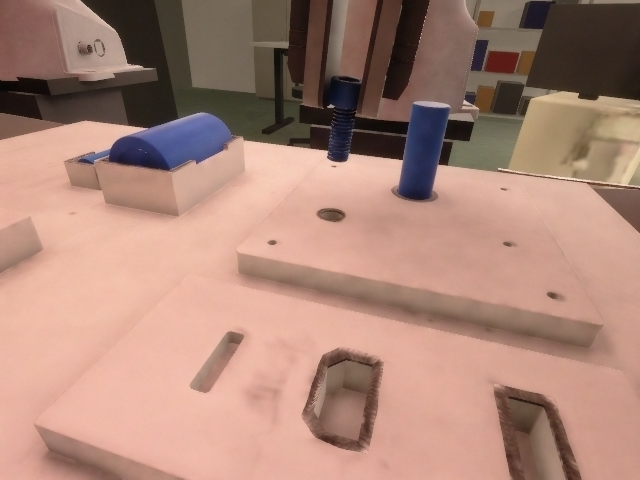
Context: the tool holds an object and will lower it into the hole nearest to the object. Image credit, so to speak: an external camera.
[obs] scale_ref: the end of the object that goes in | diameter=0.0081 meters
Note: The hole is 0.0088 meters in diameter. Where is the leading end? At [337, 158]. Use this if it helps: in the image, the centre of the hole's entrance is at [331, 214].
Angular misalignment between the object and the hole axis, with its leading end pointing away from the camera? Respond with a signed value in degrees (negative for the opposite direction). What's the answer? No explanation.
5
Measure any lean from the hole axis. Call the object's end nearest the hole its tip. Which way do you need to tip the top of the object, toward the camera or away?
away
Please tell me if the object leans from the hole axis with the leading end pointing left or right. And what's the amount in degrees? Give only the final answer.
left, 4°
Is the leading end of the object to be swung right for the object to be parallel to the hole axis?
yes
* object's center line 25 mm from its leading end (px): [347, 88]
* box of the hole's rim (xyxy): [321, 210, 342, 219]
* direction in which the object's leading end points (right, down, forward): [-0.11, 0.81, 0.58]
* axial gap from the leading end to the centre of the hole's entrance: 23.8 mm
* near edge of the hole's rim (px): [331, 219]
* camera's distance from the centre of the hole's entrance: 14.6 cm
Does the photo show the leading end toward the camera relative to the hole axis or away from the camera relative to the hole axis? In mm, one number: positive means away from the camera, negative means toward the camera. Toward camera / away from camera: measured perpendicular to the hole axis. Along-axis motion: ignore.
-0.5
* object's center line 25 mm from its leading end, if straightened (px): [342, 87]
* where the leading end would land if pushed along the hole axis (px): [333, 215]
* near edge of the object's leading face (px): [337, 162]
